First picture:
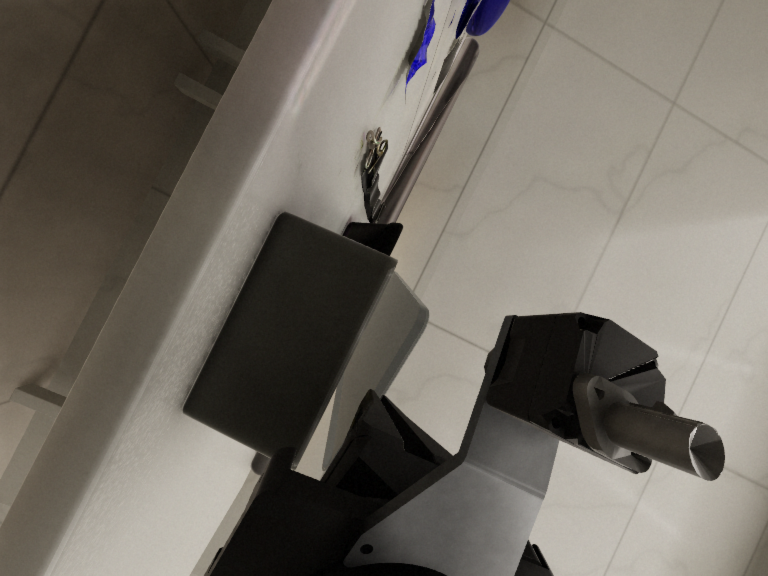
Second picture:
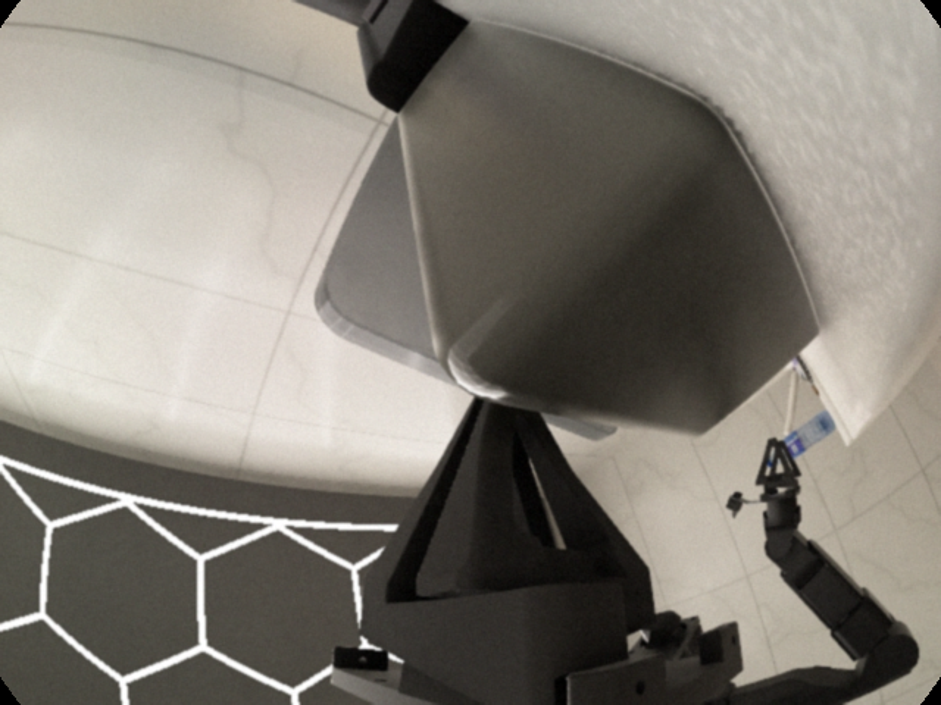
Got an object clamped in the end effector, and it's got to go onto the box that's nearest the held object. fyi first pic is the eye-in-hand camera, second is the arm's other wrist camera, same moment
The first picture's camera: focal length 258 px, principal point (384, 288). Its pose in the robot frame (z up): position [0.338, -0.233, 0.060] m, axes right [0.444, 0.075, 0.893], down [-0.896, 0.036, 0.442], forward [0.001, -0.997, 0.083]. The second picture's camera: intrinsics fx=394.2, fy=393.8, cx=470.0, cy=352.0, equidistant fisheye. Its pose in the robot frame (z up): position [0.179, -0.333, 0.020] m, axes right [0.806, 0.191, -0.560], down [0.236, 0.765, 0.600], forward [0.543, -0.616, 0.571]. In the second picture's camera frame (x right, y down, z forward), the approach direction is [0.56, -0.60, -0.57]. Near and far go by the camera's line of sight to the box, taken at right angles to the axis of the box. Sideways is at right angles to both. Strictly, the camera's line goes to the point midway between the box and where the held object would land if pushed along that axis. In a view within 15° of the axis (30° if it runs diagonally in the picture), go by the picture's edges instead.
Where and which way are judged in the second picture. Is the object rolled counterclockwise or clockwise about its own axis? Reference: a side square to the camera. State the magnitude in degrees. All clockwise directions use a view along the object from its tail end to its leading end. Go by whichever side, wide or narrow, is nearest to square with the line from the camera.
Clockwise, 24.3 deg
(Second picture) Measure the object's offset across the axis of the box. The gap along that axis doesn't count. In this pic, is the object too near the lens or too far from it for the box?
Too far
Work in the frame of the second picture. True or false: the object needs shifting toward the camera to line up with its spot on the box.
True
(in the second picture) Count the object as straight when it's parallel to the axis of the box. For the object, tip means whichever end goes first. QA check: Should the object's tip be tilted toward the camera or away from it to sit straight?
The tip should be tilted 2.6° away from the camera.
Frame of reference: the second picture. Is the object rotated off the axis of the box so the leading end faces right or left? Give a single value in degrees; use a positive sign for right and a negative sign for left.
4.3
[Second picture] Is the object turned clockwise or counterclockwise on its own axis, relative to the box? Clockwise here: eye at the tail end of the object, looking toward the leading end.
Counterclockwise
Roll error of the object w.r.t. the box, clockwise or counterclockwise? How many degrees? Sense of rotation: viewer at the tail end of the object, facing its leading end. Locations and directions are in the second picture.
Counterclockwise, 8.5 deg
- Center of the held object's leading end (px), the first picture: (367, 339)
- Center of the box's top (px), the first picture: (353, 332)
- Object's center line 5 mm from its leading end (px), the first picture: (371, 341)
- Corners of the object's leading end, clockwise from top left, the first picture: (391, 268), (423, 309), (319, 481), (342, 352)
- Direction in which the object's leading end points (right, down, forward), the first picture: [-0.87, -0.47, -0.16]
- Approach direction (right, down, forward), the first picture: [-0.89, -0.44, -0.08]
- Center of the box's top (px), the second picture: (536, 241)
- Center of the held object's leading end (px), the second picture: (490, 232)
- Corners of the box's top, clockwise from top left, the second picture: (396, 109), (561, 204), (704, 442), (439, 392)
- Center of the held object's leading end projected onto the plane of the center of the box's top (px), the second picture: (511, 207)
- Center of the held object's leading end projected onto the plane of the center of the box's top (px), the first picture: (351, 332)
